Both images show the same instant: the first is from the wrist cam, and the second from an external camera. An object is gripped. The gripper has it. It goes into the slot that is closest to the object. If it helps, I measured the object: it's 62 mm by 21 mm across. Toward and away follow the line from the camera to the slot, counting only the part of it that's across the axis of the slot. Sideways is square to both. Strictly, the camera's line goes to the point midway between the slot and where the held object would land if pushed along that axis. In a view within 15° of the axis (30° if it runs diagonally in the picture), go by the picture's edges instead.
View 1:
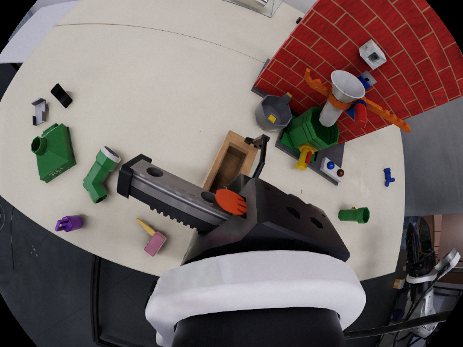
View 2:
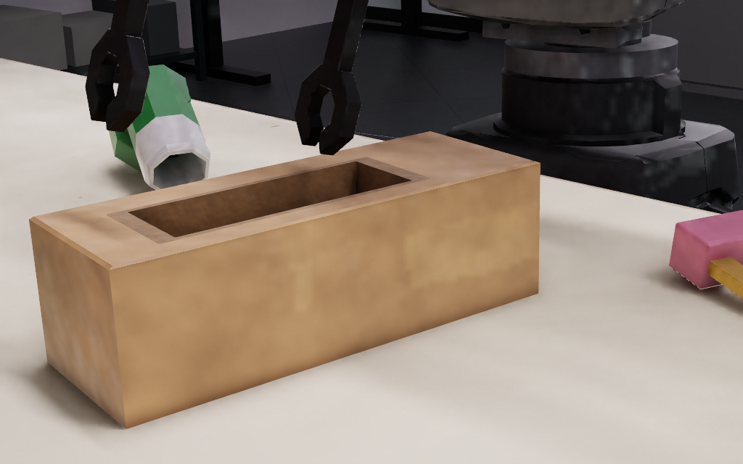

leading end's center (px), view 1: (240, 167)
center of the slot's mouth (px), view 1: (227, 173)
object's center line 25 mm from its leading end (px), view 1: (244, 168)
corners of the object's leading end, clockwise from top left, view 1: (248, 140), (257, 145), (233, 194), (224, 189)
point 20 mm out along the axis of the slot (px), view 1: (232, 170)
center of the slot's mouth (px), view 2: (273, 195)
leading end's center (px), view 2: (219, 138)
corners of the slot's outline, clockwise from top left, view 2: (127, 212), (355, 161), (412, 180), (175, 237)
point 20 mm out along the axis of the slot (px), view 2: (269, 114)
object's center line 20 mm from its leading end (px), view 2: (237, 56)
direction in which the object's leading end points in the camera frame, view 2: [-0.24, 0.94, 0.22]
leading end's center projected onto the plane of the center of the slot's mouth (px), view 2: (223, 195)
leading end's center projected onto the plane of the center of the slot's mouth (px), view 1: (236, 169)
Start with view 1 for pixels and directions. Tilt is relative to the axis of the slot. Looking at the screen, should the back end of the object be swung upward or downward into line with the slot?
upward
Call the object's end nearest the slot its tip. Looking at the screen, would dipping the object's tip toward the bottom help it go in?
Yes
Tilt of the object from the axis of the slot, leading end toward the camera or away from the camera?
away
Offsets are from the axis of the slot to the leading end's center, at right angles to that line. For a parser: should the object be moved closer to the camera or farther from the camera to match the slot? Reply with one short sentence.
It should be moved closer to the camera.
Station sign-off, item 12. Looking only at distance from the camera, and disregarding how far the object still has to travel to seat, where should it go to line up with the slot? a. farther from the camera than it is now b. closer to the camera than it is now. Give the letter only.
b
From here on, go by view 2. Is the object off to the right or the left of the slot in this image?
The left
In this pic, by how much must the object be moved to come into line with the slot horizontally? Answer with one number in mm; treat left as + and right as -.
-12.0 mm
